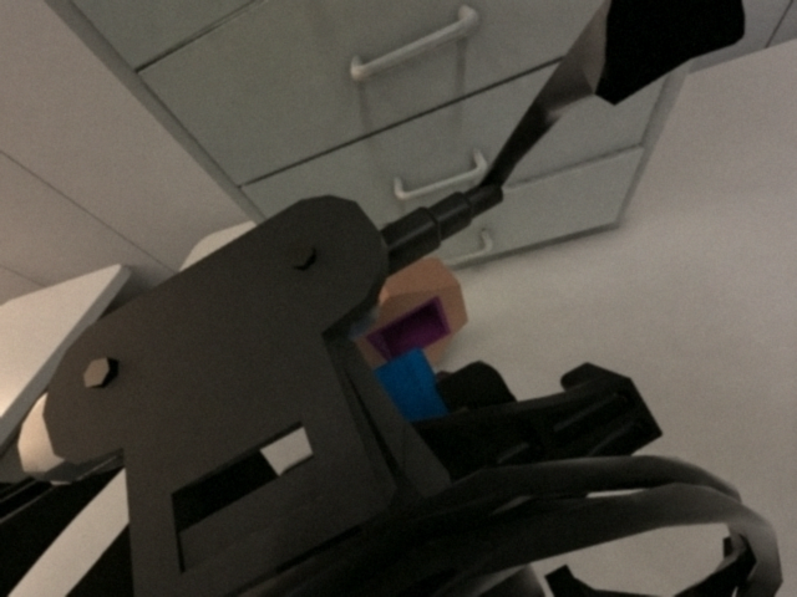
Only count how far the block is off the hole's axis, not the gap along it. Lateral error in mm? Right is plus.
-25.0 mm

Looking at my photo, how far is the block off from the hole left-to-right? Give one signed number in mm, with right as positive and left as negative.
-25.0 mm

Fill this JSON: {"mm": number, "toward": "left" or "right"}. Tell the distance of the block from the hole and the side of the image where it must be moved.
{"mm": 25.0, "toward": "right"}

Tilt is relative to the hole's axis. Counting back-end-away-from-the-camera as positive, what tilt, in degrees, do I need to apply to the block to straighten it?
-5 degrees

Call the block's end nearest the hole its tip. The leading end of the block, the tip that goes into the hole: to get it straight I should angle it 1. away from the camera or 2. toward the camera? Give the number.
1

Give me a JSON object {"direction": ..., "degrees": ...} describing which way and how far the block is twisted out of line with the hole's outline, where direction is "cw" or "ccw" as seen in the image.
{"direction": "cw", "degrees": 5}

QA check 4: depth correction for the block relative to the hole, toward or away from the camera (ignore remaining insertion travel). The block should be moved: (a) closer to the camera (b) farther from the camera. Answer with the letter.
a
